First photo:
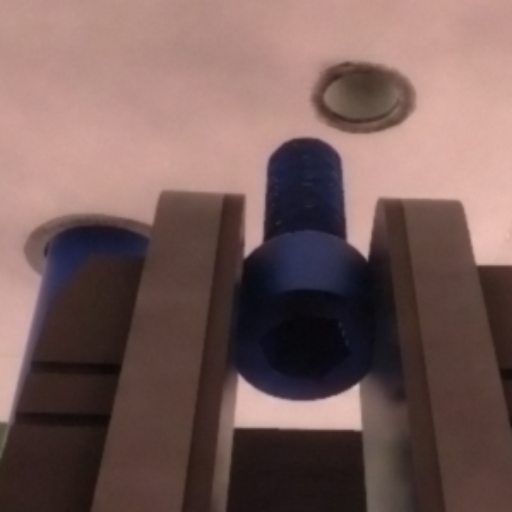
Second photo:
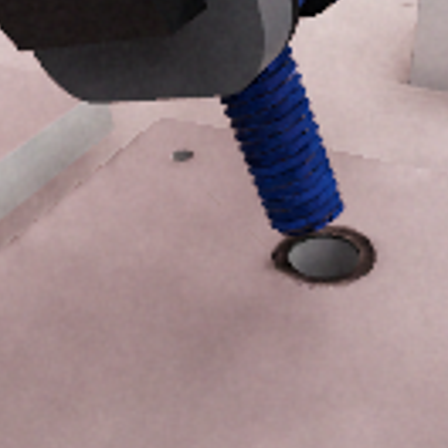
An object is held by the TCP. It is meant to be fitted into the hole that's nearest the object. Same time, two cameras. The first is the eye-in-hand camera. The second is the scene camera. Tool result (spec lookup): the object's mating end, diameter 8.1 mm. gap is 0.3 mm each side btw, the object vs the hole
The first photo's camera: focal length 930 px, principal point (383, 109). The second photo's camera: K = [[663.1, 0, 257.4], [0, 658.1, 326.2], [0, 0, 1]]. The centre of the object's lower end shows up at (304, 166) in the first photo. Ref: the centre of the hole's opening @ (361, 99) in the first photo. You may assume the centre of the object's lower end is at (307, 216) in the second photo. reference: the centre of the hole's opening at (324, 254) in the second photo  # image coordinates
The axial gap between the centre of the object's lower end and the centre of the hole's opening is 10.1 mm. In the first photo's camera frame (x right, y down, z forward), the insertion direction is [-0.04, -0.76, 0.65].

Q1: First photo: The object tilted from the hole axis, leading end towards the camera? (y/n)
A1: No

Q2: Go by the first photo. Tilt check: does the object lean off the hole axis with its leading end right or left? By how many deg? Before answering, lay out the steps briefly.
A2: Leading end at (304, 166)
20 mm back along its center line: (305, 285)
If it were straight, that would be at (300, 334)
The difference has a component of 6.2 px right
At about 10.81 px/mm, that's 6.2 / 10.81 = 0.6 mm
Its back end leans asin(0.6 / 20) = 2° that way, so its leading end points left
Answer: Left, 2 deg
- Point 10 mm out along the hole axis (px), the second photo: (326, 185)
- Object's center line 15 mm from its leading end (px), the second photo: (257, 82)
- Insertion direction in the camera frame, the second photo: [0.05, 0.71, 0.70]
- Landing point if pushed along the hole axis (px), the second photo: (306, 286)
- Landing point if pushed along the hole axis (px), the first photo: (306, 97)
